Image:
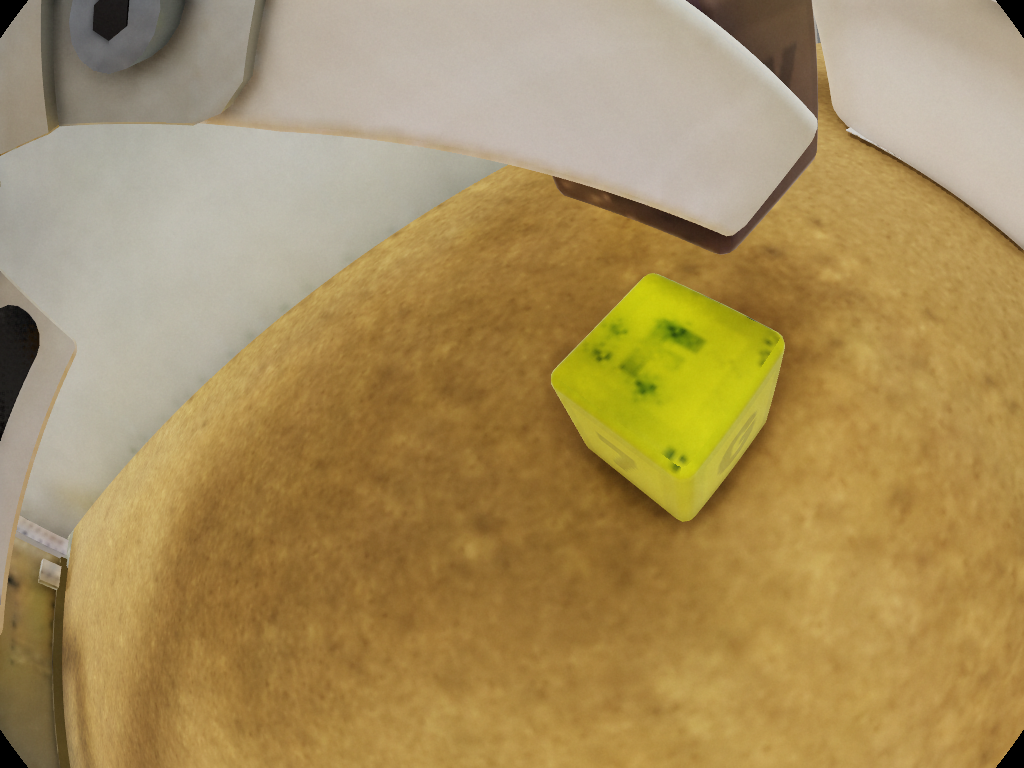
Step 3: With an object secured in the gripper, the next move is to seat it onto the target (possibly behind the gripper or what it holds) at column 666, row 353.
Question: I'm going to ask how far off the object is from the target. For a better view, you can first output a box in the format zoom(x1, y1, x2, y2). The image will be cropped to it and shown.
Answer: zoom(480, 40, 980, 540)
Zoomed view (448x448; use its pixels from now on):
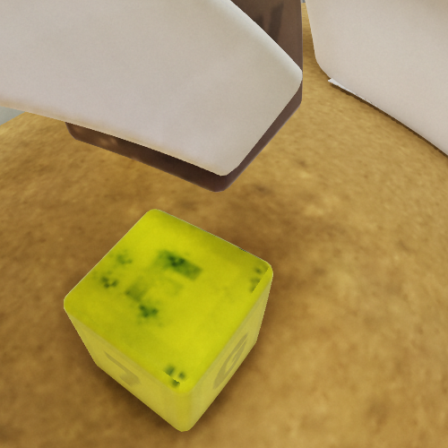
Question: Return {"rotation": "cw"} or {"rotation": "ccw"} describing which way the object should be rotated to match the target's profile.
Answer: {"rotation": "ccw"}
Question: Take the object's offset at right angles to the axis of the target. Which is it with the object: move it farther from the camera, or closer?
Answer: Move it closer to the camera, 21 mm.
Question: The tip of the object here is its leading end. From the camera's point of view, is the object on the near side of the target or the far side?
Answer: The far side.
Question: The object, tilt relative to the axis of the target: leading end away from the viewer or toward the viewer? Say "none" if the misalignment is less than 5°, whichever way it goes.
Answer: none
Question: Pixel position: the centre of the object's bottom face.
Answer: x=189, y=119
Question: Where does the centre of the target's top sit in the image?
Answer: x=167, y=280
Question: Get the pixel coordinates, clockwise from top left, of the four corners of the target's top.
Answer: x=151, y=203, x=275, y=263, x=182, y=390, x=58, y=299
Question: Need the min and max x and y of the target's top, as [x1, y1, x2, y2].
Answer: [58, 203, 275, 390]
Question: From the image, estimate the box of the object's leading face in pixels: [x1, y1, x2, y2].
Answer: [69, 71, 303, 203]
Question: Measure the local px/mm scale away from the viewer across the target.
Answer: 3.8
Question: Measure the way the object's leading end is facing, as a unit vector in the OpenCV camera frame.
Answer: [0.37, 0.52, 0.77]
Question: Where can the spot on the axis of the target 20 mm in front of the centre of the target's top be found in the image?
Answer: x=156, y=215
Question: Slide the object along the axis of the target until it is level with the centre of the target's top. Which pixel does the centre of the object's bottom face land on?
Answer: x=199, y=210
